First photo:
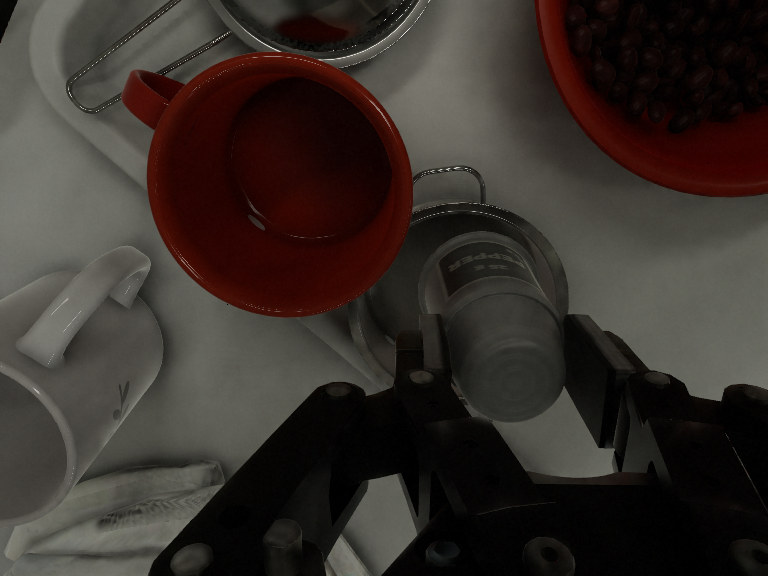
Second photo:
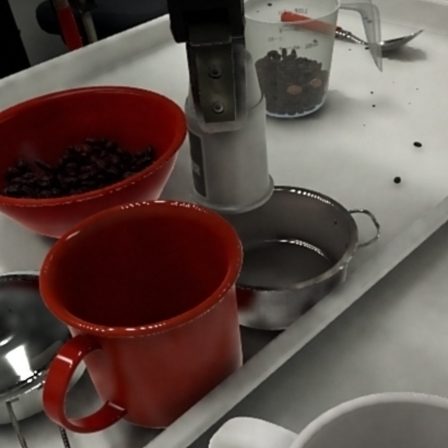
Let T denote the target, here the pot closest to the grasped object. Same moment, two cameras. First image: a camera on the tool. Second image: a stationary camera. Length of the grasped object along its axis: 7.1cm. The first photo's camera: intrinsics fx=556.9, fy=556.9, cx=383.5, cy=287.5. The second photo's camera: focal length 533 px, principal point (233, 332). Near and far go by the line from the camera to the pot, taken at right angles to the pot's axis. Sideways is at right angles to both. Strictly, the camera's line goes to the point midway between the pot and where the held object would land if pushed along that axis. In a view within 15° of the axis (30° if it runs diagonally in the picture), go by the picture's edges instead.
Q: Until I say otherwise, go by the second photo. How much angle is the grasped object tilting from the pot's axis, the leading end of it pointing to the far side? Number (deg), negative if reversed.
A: 1
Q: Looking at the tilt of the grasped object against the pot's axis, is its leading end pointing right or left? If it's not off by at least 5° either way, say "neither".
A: neither
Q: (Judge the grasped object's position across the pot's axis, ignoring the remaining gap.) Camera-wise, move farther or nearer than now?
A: Nearer
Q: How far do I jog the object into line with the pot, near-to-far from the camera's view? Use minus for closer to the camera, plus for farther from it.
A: -3.8 mm
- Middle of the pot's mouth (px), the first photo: (458, 311)
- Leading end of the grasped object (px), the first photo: (477, 288)
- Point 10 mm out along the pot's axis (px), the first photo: (460, 320)
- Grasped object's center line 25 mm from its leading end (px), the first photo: (488, 314)
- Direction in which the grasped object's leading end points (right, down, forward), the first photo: [0.02, -0.36, 0.93]
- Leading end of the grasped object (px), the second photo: (231, 189)
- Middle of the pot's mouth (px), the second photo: (272, 232)
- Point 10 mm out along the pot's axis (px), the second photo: (271, 218)
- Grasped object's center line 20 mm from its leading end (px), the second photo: (229, 156)
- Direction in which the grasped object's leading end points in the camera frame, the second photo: [0.07, 0.66, 0.75]
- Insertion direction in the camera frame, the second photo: [0.08, 0.67, 0.74]
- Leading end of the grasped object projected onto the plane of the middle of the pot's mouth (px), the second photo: (235, 231)
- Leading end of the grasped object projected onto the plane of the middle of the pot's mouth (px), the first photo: (468, 265)
